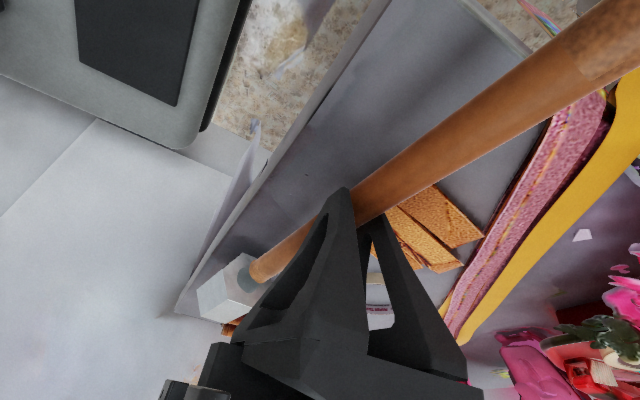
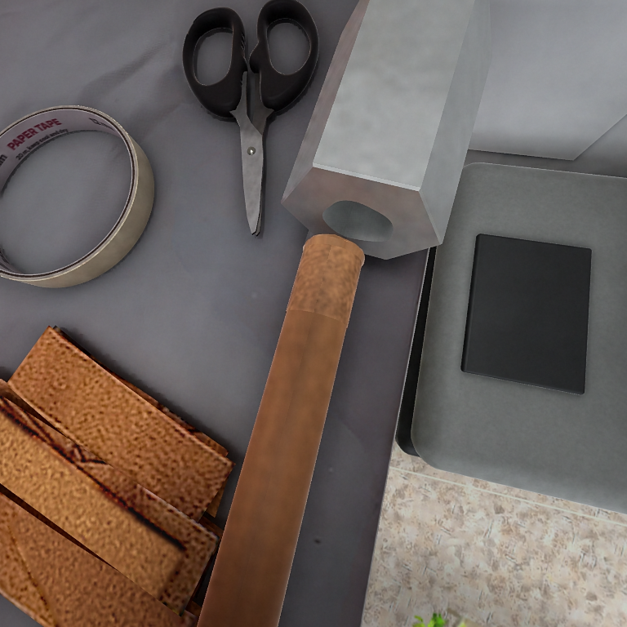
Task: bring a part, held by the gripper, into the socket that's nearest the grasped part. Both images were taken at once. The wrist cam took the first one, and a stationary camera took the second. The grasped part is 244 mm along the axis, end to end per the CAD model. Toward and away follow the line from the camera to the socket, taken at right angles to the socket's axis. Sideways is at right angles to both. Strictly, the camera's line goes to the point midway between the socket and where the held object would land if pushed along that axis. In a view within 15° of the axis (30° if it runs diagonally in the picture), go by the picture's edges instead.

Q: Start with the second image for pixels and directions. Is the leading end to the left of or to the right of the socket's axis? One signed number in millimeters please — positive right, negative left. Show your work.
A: Leading end at (334, 249), socket at (357, 223)
Gap along the axis ≈ 6.0 mm
Pushed straight in, it lands at (340, 231)
Its miss has a component of 14.3 px left
Scale that way ≈ 3.43 px/mm
Offset = 14.3 / 3.43 = 4.2 mm
Answer: -4.2

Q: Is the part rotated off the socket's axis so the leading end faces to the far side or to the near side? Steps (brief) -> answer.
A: If it were straight, the part would be seen about 69° from end-on
It's seen about 63° from end-on
Its back end leans 69 - 63 = 6° to the near side, so its leading end points to the far side
Answer: Far side

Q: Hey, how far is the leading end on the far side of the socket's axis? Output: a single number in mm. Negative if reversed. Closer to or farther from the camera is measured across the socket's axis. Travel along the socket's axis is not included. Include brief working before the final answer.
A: The second image: leading end at (334, 249), socket at (357, 223)
The first image: leading end at (259, 271), socket at (248, 279)
Let g be the gap along the axis, d the offset away from the second image's camera, and s the offset to the right in the second image
s ≈ -4.2 mm
In the second image it looks 8.8 mm out along the axis: 0.89 g + 0.45 d + 0.01 s = 8.8
In the first image it looks -0.7 mm across the axis (down is positive): -0.54 d - 0.84 s = -0.7
Solving: g = 6.0 mm, d = 7.8 mm
Answer: 7.8
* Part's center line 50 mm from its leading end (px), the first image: (287, 253)
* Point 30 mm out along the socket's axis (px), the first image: (266, 267)
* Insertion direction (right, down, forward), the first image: [-0.59, 0.46, 0.66]
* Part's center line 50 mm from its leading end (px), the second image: (290, 418)
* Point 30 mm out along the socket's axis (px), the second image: (325, 326)
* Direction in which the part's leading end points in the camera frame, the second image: [0.25, -0.94, 0.23]
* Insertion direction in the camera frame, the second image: [0.31, -0.94, 0.14]
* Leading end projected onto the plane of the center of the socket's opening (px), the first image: (256, 273)
